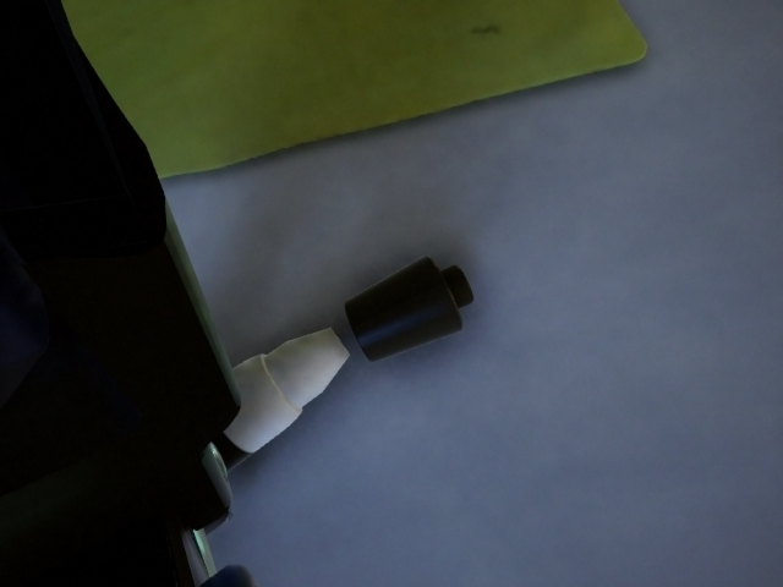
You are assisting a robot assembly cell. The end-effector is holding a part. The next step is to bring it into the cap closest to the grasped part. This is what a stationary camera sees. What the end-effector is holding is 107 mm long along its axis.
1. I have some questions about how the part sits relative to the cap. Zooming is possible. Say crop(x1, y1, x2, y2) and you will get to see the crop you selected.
crop(210, 270, 390, 450)
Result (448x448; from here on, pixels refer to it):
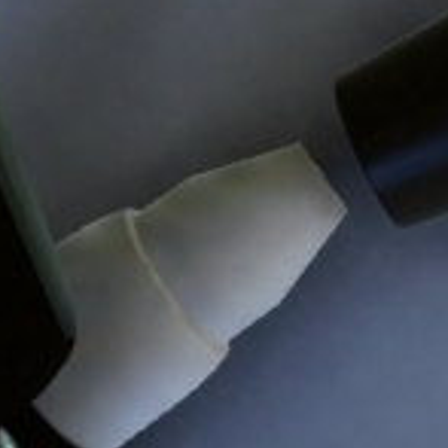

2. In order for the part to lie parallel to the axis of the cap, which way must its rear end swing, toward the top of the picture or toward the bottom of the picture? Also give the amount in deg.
11° up

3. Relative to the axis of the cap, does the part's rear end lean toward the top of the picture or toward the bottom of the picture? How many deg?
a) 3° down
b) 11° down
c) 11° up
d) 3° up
b

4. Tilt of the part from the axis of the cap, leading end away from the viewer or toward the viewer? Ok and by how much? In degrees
12° away

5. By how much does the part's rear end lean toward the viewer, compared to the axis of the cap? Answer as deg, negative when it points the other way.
12

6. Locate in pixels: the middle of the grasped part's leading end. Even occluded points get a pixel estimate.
(323, 176)

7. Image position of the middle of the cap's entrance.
(370, 153)

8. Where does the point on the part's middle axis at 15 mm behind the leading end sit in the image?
(189, 272)

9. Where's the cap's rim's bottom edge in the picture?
(402, 223)

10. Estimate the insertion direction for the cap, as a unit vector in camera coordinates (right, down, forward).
[0.91, -0.42, -0.01]
